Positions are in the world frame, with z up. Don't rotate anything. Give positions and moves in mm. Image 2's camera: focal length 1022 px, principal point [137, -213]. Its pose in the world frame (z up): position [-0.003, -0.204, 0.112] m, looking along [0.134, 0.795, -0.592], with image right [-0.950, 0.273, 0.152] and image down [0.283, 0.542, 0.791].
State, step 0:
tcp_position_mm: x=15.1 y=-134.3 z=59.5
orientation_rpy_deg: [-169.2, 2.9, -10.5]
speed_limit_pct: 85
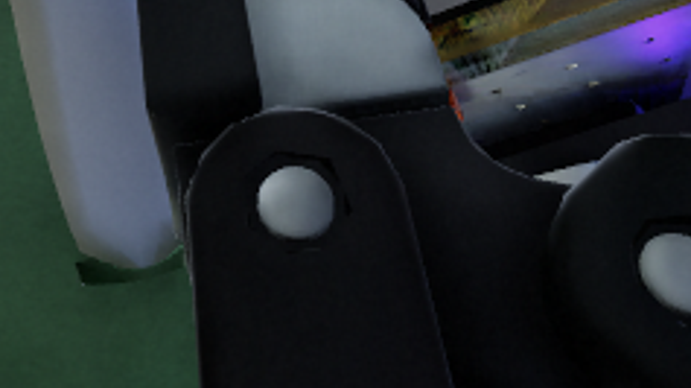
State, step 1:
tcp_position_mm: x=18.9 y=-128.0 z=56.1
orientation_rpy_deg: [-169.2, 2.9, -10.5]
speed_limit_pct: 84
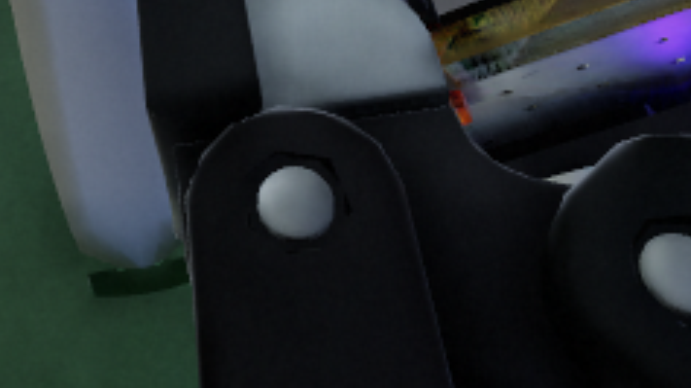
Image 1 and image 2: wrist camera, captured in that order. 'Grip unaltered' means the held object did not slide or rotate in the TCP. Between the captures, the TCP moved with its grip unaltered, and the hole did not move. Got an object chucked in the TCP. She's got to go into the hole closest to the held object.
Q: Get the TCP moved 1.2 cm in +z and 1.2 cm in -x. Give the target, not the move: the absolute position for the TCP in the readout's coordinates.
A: x=6.9 y=-128.0 z=68.1
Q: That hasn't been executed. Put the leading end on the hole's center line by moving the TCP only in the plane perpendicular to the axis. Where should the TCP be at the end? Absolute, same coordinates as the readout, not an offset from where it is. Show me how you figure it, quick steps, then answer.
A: Now at x=18.9 y=-128.0 z=56.1
Move by x=-0.3 y=0.1 z=-1.1
x: 18.9 - 0.3 = 18.6
y: -128.0 + 0.1 = -127.9
z: 56.1 - 1.1 = 55.0
So: x=18.6 y=-127.9 z=55.0
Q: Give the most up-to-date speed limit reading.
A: 84%
